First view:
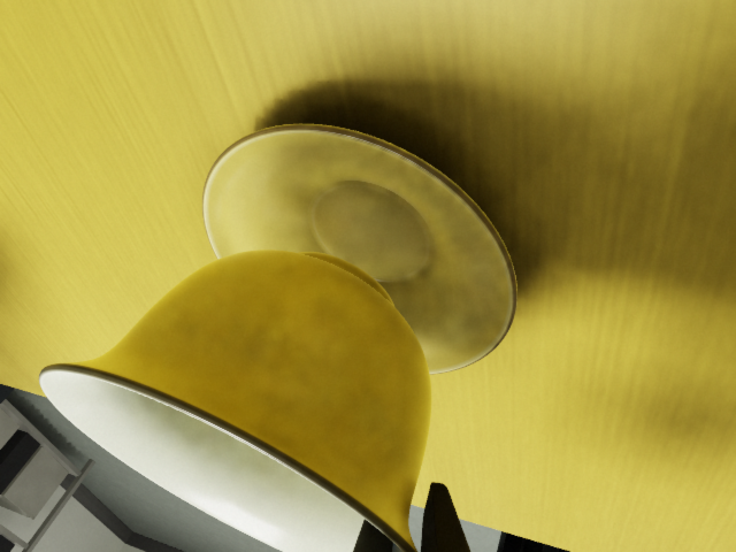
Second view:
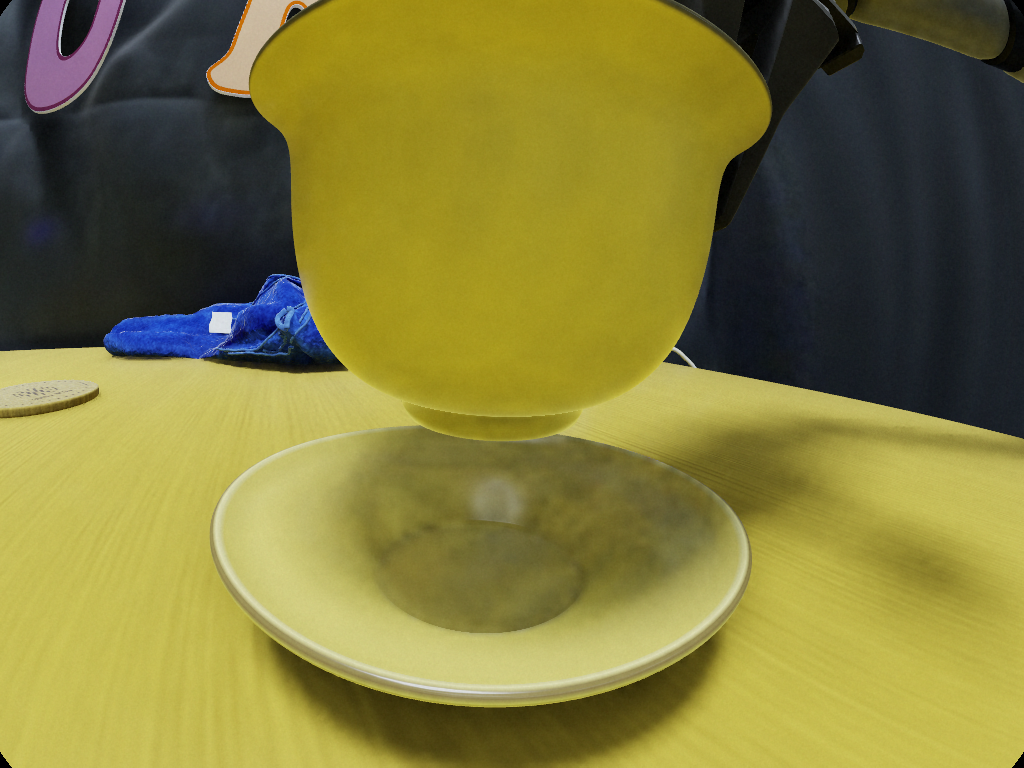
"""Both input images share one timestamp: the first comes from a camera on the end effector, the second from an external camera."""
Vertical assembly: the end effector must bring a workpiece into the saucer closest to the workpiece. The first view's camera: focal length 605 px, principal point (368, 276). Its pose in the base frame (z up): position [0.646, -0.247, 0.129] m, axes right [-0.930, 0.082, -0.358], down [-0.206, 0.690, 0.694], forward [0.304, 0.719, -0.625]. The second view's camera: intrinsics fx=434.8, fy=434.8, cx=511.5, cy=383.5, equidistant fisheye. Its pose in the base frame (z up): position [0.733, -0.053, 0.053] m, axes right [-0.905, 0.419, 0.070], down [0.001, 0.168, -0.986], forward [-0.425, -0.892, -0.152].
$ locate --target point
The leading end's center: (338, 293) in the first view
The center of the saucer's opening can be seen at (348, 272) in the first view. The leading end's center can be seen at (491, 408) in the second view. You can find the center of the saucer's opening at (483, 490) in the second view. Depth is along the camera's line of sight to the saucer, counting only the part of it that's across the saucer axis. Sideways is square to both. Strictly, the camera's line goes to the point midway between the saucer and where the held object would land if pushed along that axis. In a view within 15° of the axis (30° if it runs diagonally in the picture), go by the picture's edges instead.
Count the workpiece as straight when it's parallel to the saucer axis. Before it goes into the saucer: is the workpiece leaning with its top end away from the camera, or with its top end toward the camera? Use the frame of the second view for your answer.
toward
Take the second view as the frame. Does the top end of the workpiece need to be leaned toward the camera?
No
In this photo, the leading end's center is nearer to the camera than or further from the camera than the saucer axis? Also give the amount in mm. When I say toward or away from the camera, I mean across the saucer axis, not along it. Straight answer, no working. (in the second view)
7.5 mm further
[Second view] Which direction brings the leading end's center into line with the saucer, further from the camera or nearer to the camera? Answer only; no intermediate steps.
Nearer
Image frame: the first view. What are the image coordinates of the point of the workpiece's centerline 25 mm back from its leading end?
(295, 372)
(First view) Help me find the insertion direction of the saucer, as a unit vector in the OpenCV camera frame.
[0.36, -0.69, 0.62]
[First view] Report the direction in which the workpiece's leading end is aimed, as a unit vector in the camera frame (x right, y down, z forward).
[0.39, -0.75, 0.53]
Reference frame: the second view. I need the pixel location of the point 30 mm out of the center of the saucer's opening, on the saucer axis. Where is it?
(494, 325)
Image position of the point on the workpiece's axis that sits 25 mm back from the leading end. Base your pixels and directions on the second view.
(500, 276)
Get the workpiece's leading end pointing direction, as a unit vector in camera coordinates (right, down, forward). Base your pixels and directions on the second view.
[-0.07, 0.96, 0.26]
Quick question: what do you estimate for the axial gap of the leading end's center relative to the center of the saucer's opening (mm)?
13.9
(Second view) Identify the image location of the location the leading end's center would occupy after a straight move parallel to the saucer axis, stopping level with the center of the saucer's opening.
(487, 476)
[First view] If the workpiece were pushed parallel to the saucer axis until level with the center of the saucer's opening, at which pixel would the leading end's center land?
(357, 258)
